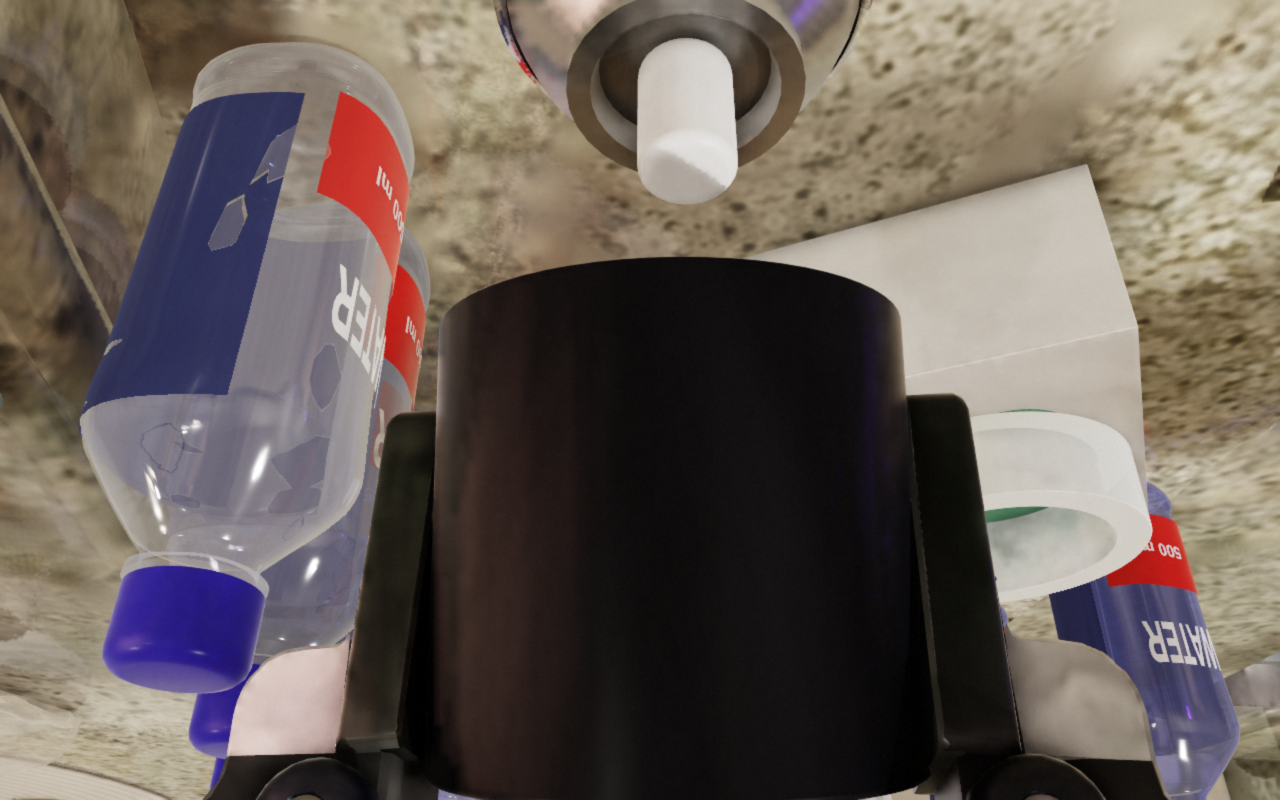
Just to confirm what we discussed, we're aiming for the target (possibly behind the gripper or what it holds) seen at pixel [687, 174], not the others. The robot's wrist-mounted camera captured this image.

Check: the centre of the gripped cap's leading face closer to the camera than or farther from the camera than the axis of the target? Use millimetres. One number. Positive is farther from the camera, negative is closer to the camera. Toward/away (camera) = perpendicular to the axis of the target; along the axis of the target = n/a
6
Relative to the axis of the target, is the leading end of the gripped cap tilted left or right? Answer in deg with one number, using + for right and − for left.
0
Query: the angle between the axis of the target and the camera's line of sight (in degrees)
46°
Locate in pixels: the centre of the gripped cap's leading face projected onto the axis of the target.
(691, 302)
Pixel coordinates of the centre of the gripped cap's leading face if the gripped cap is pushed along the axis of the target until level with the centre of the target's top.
(667, 210)
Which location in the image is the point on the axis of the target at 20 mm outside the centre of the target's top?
(691, 309)
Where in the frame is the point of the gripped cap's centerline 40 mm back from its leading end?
(676, 702)
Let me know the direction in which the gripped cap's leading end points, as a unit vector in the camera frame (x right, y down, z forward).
[-0.01, -0.97, 0.23]
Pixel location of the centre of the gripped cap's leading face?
(668, 336)
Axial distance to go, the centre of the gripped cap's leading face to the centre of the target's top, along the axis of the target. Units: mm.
19 mm
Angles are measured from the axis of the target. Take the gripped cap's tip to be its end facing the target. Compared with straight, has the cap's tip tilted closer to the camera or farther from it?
Closer to the camera.
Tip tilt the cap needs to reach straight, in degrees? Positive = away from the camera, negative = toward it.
+19°
